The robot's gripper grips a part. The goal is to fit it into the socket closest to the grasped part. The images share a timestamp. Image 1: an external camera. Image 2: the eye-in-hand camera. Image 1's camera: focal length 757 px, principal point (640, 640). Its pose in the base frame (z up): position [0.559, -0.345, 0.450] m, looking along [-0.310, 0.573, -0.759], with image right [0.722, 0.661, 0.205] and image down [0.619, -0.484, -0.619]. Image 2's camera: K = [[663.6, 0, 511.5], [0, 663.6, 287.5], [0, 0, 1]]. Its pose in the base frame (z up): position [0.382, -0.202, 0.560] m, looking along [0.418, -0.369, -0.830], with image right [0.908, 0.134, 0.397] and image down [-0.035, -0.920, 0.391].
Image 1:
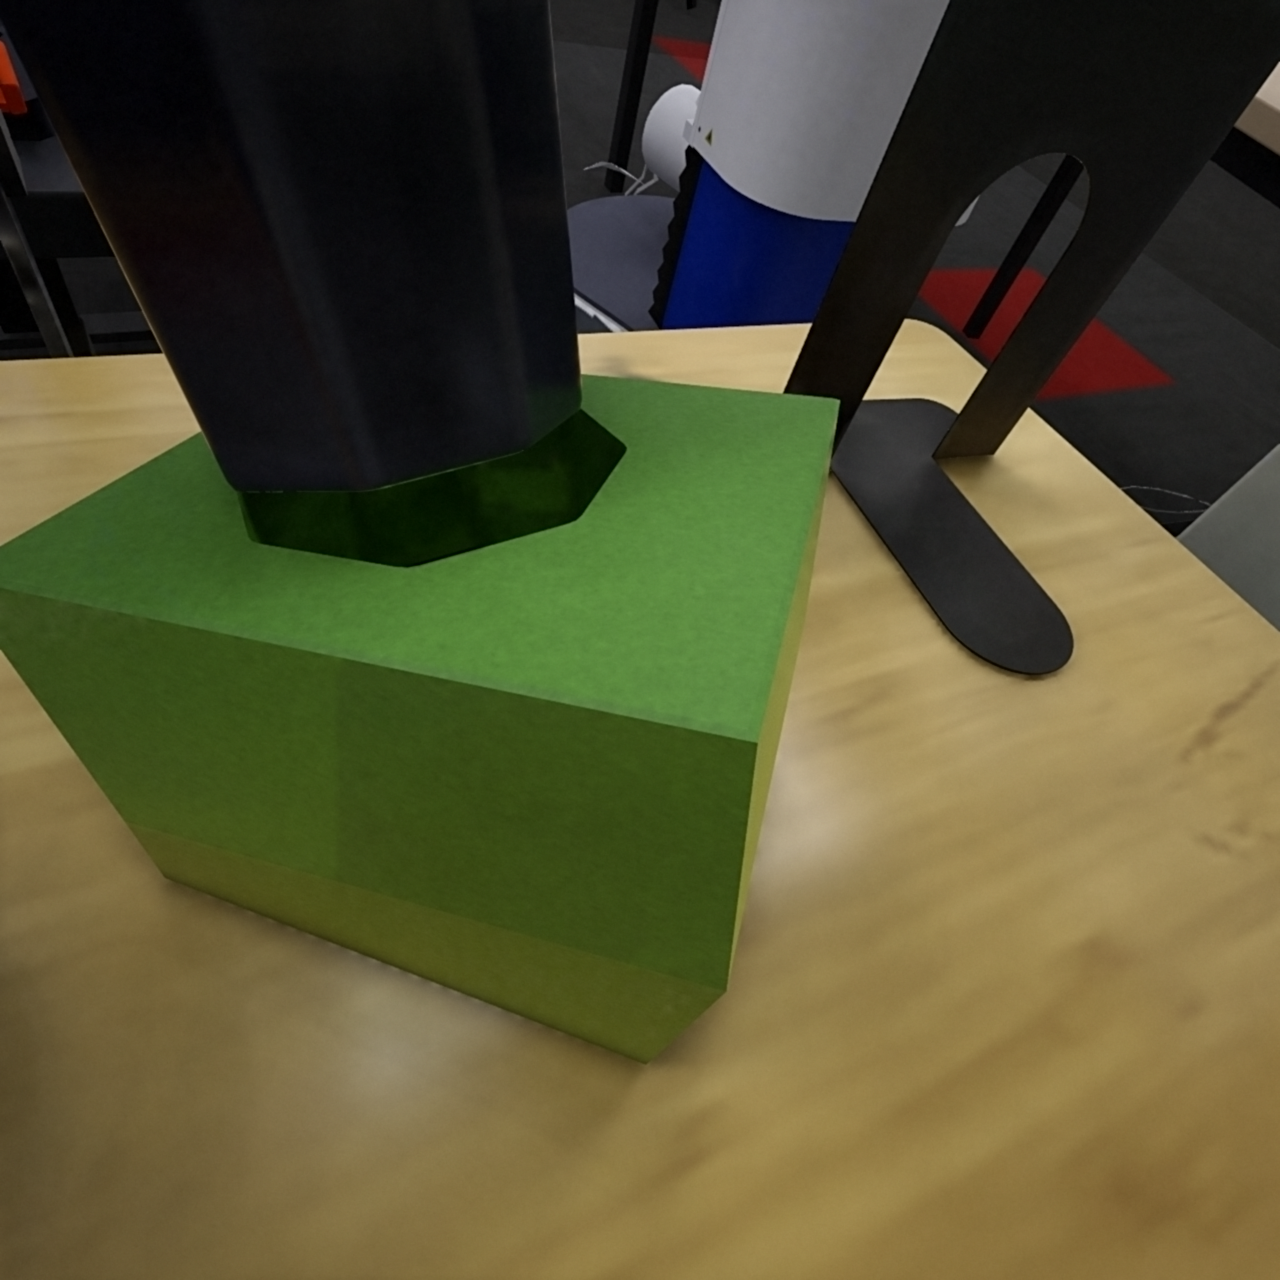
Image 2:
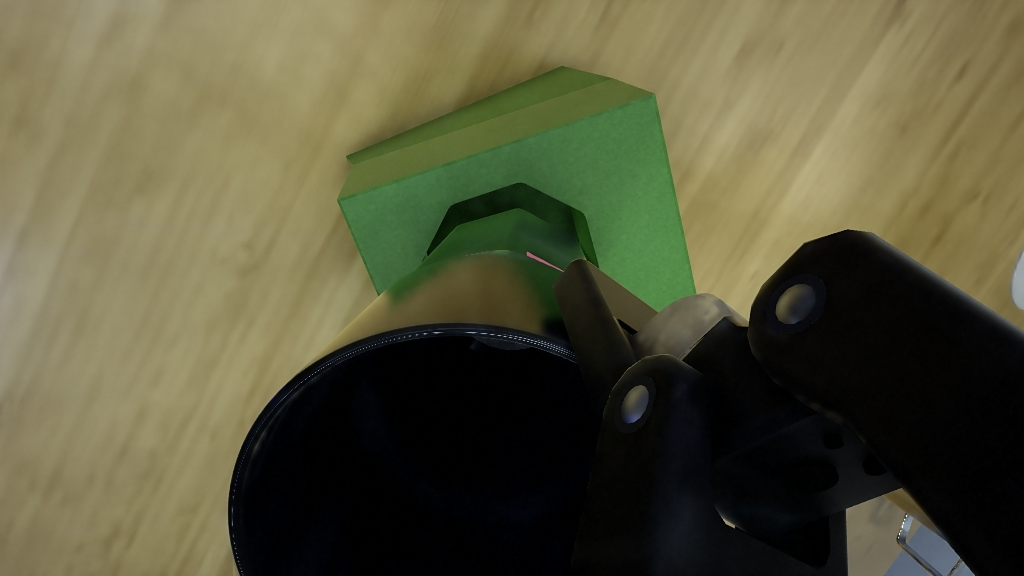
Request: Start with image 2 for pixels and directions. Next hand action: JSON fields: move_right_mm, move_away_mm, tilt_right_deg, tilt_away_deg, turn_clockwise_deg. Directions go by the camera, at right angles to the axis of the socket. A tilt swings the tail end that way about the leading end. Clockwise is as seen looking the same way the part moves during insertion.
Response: {"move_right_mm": 1.7, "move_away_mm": -3.1, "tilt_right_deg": 8, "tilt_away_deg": 7, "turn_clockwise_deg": 0}
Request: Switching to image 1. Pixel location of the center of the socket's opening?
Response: (433, 459)
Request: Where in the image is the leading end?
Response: (407, 435)
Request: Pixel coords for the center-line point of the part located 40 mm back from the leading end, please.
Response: (323, 130)
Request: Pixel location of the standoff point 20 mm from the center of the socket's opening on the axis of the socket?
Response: (408, 333)
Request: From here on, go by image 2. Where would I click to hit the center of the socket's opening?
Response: (512, 272)
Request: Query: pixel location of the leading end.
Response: (511, 287)
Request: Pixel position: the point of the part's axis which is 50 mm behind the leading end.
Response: (501, 347)
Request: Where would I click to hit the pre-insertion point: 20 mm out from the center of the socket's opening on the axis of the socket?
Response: (519, 295)
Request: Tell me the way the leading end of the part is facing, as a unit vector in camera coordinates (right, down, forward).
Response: [0.05, -0.32, 0.94]
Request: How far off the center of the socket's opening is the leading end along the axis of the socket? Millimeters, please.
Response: 5.2 mm
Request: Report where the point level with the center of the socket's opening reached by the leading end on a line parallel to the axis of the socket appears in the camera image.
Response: (509, 281)
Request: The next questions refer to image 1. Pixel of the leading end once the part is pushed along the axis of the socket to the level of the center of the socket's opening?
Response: (414, 466)
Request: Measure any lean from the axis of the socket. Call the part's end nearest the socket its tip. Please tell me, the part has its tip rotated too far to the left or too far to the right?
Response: Too far to the right.
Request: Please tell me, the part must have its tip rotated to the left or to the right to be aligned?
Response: To the left.
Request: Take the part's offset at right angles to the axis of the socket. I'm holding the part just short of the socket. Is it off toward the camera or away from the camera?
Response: It's off toward the camera.
